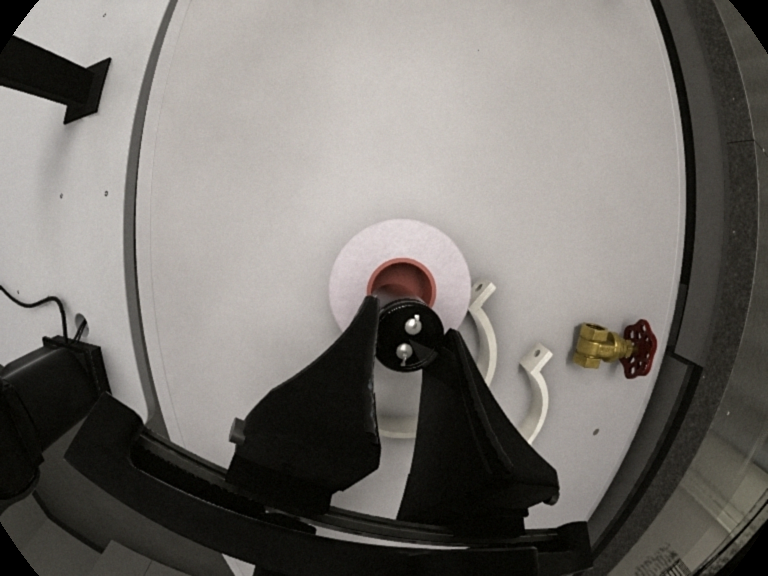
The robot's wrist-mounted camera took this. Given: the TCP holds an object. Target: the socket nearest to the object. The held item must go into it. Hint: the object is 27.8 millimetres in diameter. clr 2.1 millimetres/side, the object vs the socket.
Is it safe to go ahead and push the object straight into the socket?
No. Swing the object's rear end 4° left, pivoting on its leading end. Shift the object 5.5 mm right and 7.7 mm toward the top of the picture. Then guide it straight in.
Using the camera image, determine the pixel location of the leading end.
(392, 310)
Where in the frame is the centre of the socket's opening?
(401, 292)
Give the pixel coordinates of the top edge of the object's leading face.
(392, 283)
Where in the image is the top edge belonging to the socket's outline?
(402, 262)
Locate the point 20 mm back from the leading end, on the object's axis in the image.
(398, 321)
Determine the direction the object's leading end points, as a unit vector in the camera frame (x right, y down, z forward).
[-0.12, -0.17, 0.98]
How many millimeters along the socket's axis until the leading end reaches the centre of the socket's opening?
Unclear from nearly end-on: probably 0 to 17 mm. A look from the side would settle it.
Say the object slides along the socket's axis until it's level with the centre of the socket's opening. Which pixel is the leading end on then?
(391, 307)
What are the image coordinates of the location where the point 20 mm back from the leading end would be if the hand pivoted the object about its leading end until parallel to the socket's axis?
(395, 322)
